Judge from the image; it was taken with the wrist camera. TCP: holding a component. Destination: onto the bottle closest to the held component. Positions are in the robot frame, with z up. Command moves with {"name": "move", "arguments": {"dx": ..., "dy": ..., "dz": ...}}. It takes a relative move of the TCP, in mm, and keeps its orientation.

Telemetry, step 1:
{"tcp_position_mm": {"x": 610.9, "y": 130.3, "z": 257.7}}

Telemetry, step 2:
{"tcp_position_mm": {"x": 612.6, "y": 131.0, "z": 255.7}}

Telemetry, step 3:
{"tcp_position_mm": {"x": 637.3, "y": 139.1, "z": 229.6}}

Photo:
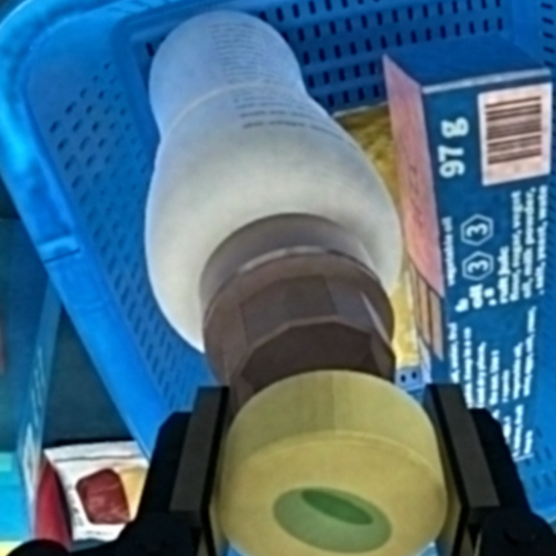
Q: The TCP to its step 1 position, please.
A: {"name": "move", "arguments": {"dx": -26.4, "dy": -8.8, "dz": 28.1}}

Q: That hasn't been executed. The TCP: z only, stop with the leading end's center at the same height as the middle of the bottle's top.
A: {"name": "move", "arguments": {"dx": 0.0, "dy": 0.0, "dz": -12.6}}
